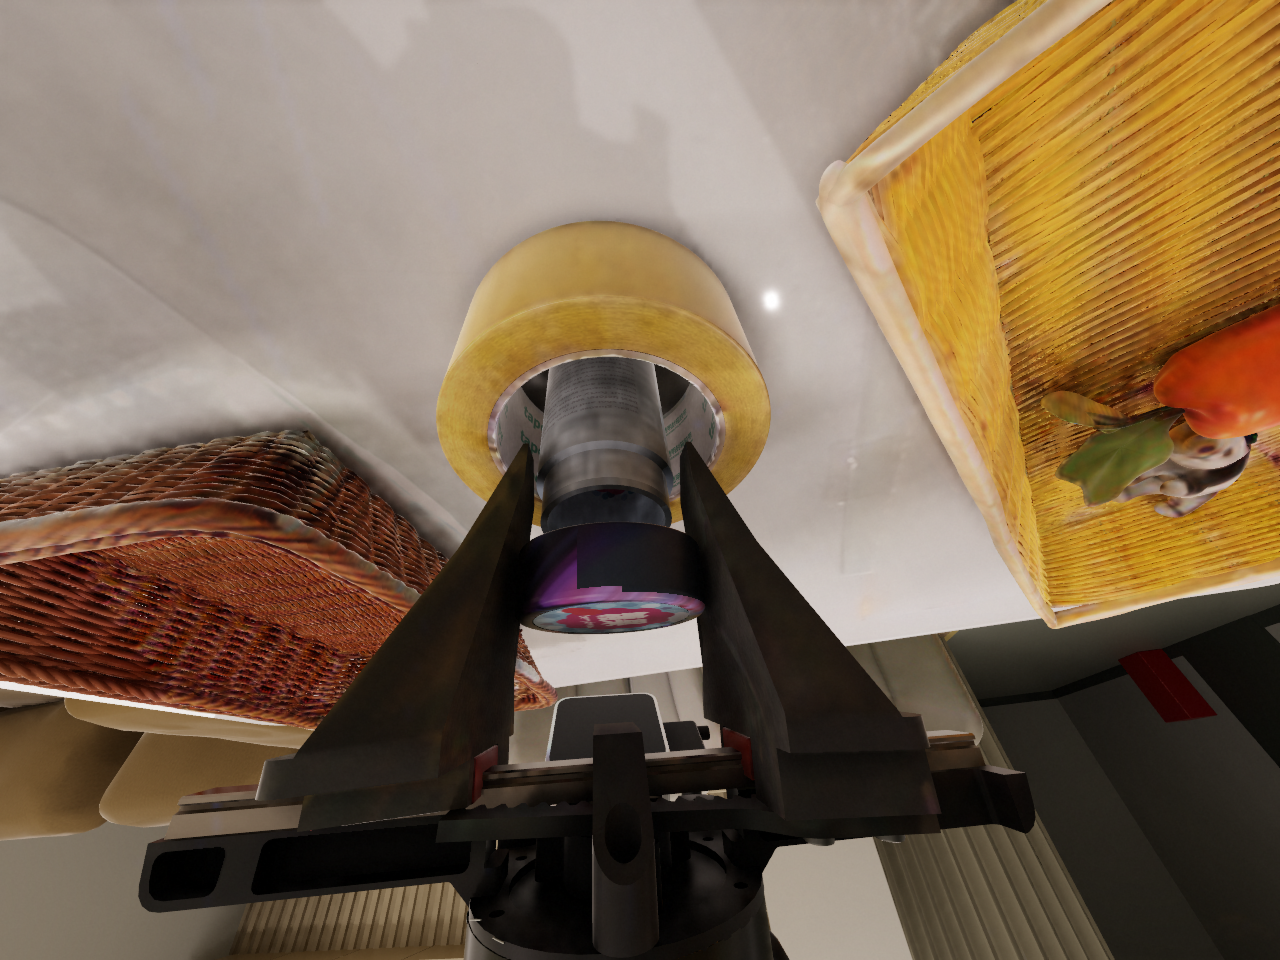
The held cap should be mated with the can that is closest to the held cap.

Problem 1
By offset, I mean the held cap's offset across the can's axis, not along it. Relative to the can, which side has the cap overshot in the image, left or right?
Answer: Right

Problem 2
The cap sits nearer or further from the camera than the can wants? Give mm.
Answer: Nearer, 3.6 mm.

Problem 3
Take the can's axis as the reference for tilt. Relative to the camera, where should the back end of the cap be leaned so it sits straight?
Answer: Toward the camera
